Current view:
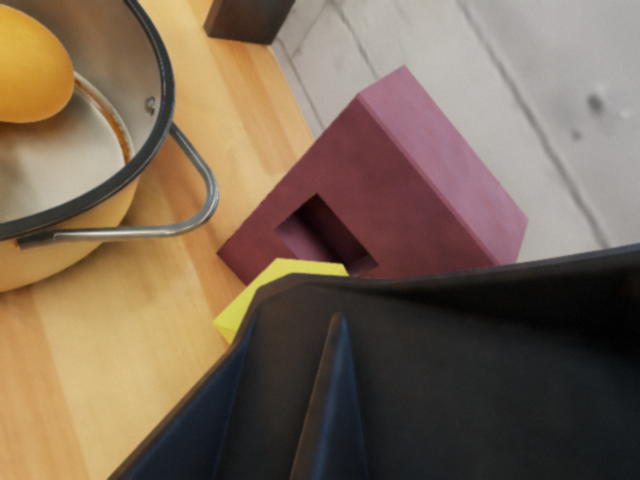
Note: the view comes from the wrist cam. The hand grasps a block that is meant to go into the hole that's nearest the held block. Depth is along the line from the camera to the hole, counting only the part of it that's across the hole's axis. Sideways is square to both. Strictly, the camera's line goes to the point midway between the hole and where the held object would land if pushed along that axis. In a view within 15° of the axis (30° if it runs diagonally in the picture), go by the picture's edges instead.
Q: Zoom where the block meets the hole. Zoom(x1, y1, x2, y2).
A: zoom(160, 90, 540, 470)
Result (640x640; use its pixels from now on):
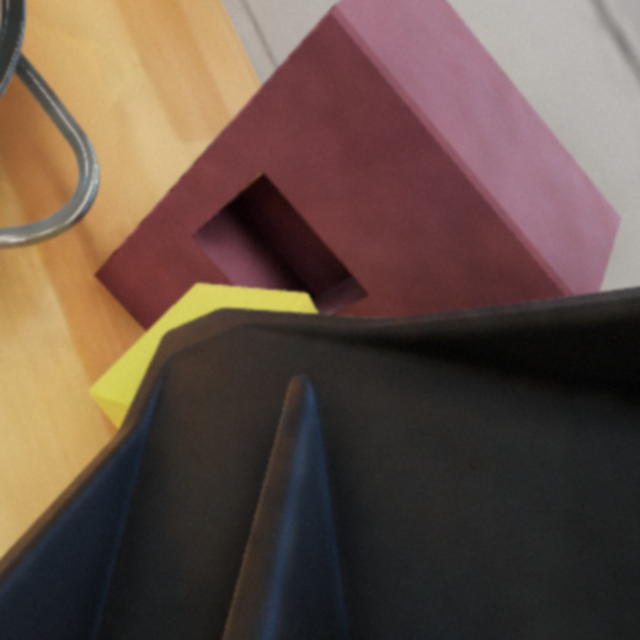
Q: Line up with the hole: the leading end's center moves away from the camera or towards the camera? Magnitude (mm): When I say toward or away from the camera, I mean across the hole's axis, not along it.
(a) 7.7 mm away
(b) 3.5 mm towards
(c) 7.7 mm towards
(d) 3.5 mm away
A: a
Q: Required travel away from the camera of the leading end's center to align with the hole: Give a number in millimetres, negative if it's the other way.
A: 7.7
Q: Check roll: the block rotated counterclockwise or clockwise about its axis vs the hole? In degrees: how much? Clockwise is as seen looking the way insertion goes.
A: clockwise, 24°
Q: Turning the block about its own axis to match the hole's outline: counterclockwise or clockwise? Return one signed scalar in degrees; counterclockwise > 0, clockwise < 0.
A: 24
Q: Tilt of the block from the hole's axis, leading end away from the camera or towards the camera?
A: towards
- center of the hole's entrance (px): [273, 263]
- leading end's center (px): [282, 347]
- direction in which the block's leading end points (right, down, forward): [0.58, -0.61, 0.54]
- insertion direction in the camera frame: [0.53, -0.55, 0.64]
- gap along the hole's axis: 19.9 mm
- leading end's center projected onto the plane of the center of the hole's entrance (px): [332, 283]
